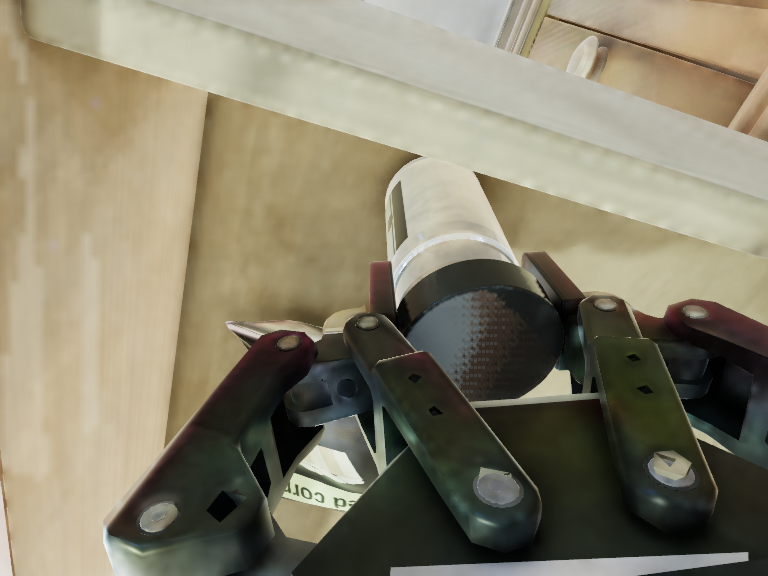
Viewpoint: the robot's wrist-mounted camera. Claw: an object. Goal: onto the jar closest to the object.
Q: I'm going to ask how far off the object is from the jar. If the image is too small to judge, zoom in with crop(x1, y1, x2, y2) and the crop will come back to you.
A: crop(330, 200, 630, 500)
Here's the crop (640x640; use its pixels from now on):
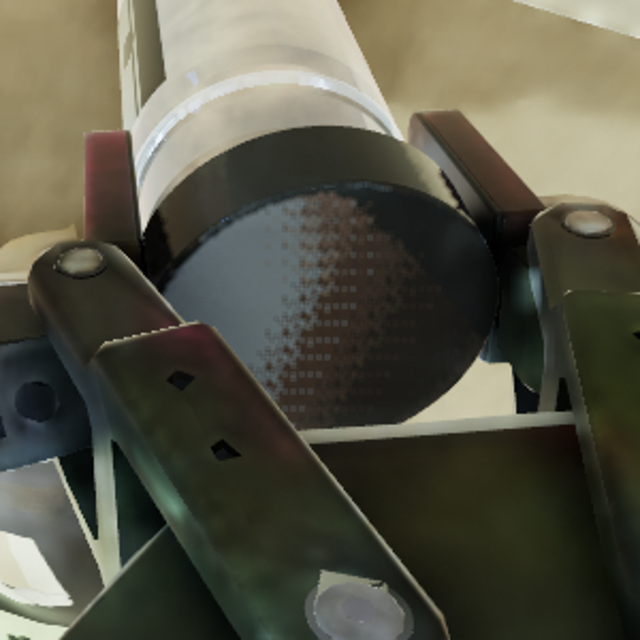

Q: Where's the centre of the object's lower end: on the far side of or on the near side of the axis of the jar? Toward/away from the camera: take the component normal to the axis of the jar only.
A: near side

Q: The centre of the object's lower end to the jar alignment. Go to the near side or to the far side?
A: far side

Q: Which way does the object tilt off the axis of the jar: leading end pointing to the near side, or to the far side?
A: near side

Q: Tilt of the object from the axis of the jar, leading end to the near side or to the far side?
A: near side

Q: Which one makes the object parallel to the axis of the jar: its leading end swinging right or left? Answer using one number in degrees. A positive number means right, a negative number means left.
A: 4

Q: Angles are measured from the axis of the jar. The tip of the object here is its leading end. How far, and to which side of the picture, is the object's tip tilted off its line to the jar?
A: 4° to the left

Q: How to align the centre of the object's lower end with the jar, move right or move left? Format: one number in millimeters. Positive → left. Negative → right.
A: 1.6

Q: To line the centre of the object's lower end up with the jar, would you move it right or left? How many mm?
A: left, 1.6 mm
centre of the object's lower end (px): (299, 267)
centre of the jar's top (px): (282, 250)
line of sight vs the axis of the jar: 36°
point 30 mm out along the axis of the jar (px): (317, 400)
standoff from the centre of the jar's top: 7.7 mm
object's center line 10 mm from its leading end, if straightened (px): (311, 314)
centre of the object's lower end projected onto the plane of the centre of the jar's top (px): (291, 234)
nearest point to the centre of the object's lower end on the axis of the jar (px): (290, 284)
